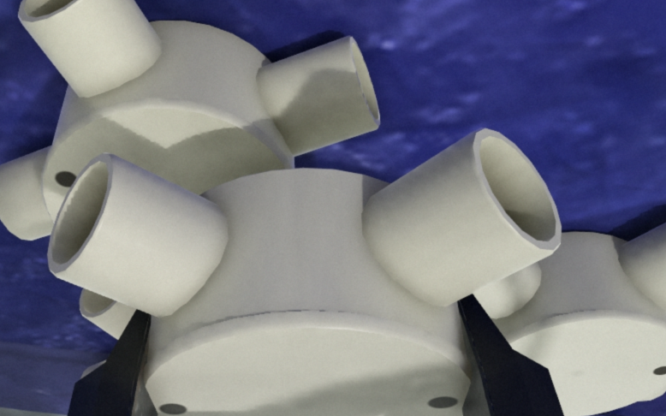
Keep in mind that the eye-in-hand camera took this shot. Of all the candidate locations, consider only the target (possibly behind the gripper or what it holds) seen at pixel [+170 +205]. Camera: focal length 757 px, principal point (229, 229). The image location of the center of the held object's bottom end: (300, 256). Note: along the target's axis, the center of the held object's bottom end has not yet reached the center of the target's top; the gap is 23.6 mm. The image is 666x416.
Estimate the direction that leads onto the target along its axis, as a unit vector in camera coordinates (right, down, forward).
[0.03, -0.76, 0.65]
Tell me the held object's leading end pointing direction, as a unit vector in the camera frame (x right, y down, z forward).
[0.03, -0.81, 0.59]
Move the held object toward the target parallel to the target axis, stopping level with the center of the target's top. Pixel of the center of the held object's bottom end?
(296, 182)
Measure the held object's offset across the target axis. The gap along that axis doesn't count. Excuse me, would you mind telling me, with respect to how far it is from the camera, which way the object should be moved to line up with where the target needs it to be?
Farther from the camera
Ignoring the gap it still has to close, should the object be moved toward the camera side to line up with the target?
No
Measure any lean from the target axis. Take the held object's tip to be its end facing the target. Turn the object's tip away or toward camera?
away
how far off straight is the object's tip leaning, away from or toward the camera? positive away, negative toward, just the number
-5°
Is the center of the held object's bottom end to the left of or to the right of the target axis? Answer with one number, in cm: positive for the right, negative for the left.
3.19
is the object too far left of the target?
no
